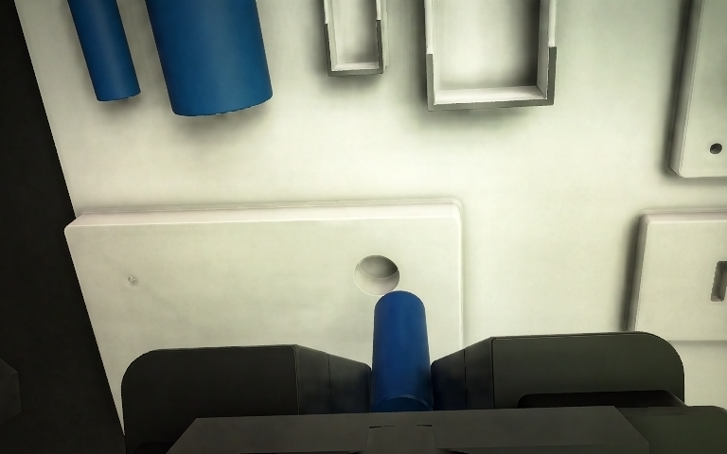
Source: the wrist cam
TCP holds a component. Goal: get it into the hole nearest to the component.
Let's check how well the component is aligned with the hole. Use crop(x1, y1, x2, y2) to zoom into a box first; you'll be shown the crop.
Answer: crop(310, 170, 580, 440)
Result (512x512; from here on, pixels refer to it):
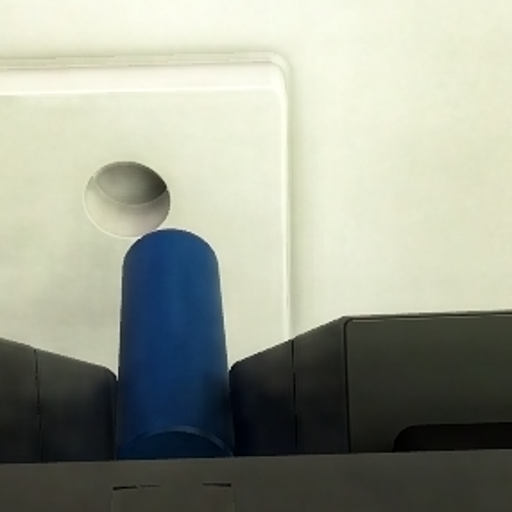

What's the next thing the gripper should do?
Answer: Tilt the component's back end 3.9° to the left, pivoting on its leading end. Shift the component 9.5 mm to the left and 7.0 mm away from the viewer. Then slide it straight in.

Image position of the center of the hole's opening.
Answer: (126, 200)

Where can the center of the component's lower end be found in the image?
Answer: (170, 268)

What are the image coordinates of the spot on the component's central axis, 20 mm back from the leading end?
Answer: (172, 341)

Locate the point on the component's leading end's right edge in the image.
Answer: (218, 273)

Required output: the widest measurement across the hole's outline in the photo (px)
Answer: 85

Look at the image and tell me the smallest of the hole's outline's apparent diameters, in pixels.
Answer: 75

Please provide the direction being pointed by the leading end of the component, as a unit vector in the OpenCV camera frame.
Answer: [0.04, -0.43, 0.90]

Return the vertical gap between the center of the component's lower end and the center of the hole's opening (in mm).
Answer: 33.4

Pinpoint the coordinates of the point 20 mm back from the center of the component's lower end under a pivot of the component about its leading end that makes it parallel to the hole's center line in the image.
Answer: (163, 339)

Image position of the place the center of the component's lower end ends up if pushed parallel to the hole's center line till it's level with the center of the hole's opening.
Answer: (179, 175)
